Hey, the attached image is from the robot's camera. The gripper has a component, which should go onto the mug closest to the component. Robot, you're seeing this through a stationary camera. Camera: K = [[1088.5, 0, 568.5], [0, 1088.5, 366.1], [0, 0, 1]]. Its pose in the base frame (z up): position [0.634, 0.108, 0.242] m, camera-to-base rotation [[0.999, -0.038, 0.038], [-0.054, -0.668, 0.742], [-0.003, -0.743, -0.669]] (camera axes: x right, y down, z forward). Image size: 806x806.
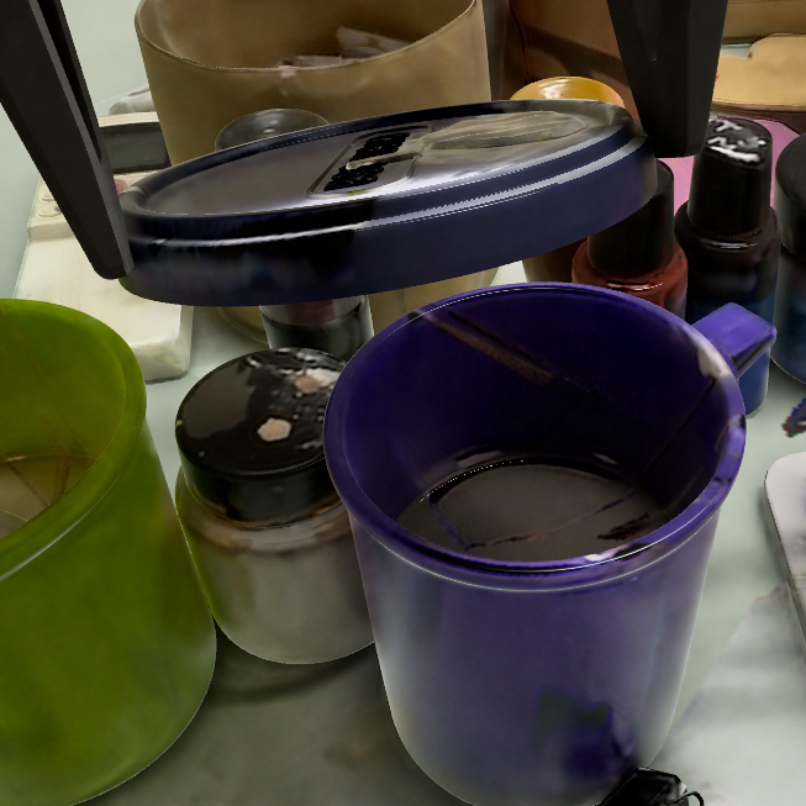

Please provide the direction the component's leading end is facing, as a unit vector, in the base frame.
[0.12, -0.35, -0.93]

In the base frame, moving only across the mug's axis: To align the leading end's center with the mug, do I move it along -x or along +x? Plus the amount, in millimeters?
+x, 22.9 mm

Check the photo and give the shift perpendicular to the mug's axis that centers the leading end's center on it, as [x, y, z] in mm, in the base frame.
[22.9, 7.4, 0.0]

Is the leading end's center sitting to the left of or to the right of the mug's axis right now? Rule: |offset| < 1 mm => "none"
Left

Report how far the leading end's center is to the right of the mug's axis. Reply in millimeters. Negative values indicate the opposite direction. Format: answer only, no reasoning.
-23.4

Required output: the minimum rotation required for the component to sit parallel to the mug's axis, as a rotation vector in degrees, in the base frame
[21, 7, 0]

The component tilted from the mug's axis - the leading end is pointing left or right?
Right

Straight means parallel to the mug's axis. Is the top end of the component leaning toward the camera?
No

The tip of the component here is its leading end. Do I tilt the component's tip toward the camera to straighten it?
No.

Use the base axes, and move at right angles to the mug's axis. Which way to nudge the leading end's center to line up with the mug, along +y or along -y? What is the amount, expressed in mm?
+y, 7.4 mm

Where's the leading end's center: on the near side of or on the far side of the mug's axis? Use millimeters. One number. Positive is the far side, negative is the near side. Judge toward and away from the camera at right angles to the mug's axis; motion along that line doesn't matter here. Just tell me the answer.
-5.9

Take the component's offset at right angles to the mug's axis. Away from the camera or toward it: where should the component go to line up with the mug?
Away from it

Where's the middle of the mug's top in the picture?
[535, 405]

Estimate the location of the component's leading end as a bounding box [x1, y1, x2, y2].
[118, 154, 656, 306]

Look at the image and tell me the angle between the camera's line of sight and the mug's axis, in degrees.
46 degrees

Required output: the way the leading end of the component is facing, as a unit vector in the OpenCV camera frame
[0.14, 0.92, 0.37]

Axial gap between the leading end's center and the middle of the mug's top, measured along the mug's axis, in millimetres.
52.5 mm

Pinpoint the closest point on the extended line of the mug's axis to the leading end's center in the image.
[527, 187]

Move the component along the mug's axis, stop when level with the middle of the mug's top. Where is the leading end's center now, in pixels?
[421, 435]
